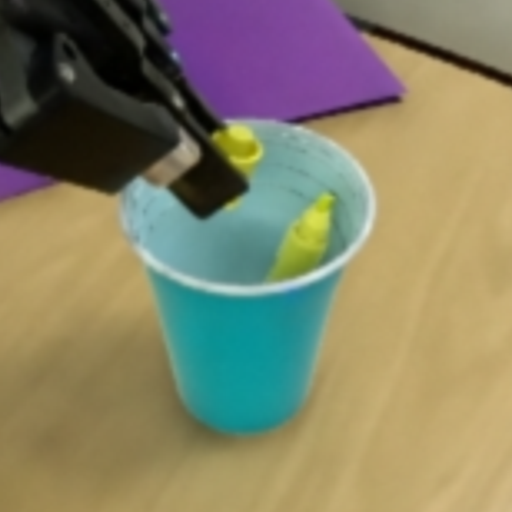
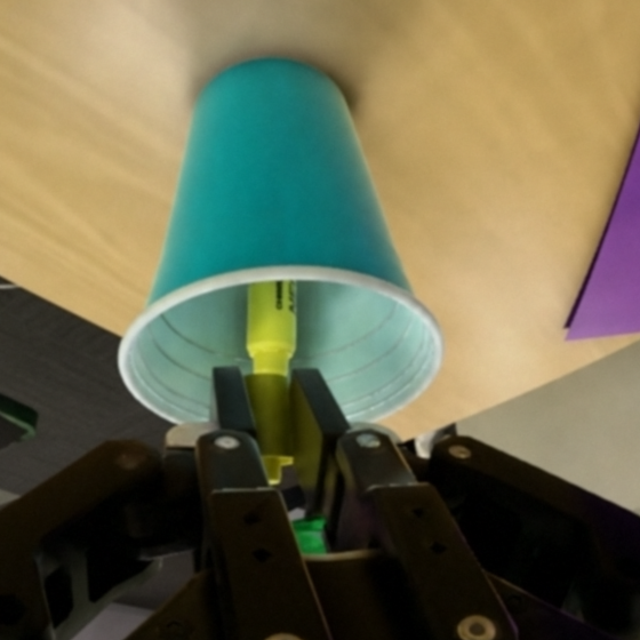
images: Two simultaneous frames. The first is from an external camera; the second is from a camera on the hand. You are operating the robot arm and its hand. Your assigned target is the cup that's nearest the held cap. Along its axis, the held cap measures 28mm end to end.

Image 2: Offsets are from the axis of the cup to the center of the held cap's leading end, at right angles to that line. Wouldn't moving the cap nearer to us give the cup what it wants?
No
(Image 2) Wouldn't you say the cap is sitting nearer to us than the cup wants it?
Yes
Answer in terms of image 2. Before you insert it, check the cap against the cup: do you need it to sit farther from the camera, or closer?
Farther
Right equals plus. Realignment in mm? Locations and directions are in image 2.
6.0 mm
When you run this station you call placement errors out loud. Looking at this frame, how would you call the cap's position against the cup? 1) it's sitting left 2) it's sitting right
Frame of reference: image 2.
1
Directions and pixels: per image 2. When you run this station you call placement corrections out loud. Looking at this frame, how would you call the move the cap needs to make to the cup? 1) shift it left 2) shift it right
2
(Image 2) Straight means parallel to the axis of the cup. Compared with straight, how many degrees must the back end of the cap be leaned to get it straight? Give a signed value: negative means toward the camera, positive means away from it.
-14°
